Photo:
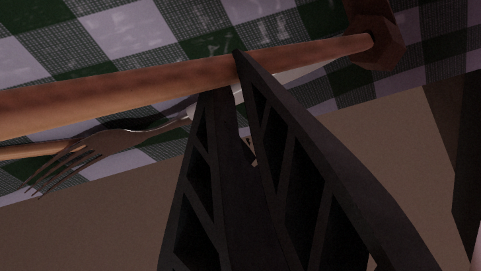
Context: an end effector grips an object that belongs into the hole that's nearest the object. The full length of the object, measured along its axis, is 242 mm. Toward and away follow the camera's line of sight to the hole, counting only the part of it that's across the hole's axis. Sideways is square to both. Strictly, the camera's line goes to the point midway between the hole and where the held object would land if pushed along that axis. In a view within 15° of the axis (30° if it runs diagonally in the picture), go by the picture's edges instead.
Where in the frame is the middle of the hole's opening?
[366, 38]
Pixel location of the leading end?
[365, 41]
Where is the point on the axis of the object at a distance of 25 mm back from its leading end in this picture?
[348, 45]
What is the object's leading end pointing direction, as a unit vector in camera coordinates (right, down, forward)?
[0.28, -0.12, 0.95]
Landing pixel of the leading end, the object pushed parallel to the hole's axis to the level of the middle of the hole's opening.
[375, 47]
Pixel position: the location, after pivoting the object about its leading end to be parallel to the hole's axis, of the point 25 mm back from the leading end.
[341, 27]
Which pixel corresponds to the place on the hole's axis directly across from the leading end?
[356, 32]
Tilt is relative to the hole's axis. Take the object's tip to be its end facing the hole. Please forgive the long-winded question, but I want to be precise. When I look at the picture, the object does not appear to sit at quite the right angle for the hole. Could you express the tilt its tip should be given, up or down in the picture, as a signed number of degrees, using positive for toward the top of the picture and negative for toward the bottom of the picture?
-9.2°
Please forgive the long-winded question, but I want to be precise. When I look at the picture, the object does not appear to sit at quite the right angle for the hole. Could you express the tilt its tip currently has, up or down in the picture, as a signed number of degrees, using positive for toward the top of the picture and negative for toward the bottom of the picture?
+9.2°
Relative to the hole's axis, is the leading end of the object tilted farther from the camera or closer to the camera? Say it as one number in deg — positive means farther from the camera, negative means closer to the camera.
+12.7
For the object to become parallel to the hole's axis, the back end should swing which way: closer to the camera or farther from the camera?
farther
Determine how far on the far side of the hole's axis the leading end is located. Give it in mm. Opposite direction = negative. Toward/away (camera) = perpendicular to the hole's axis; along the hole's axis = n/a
-5.3
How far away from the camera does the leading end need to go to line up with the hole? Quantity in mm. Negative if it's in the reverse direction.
+5.3
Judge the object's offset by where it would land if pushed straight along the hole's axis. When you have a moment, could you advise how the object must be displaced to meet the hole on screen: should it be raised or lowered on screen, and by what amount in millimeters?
Raised, 1.2 mm
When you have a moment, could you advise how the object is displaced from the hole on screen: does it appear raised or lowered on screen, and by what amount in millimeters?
Lowered, 1.2 mm
